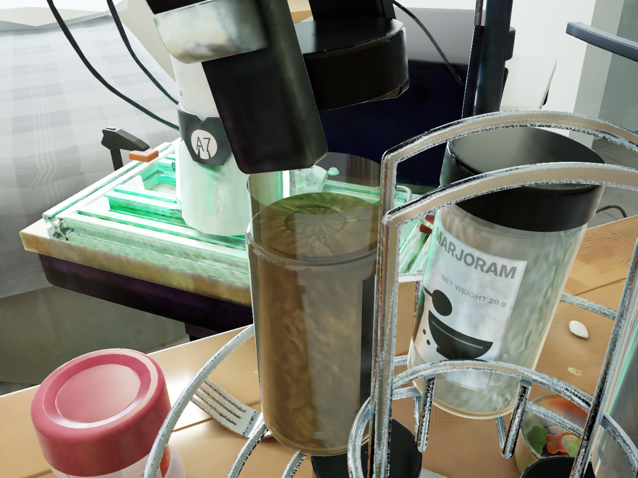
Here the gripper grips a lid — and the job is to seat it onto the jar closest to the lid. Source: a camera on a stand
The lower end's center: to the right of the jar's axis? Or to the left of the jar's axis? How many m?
0.0004 m right
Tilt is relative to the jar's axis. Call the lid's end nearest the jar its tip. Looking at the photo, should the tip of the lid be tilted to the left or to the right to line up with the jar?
To the left.
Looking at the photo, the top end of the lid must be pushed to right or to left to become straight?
right
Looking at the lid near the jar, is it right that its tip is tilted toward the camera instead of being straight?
Yes
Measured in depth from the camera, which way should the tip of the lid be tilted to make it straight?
Away from the camera
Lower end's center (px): (318, 85)
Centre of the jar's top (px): (320, 220)
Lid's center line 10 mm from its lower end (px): (313, 45)
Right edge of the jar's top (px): (386, 219)
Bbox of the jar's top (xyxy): [255, 192, 385, 255]
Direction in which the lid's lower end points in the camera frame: [0.13, 0.87, 0.48]
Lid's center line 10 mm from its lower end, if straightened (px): (317, 45)
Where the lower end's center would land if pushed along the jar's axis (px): (321, 221)
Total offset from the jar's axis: 0.0004 m
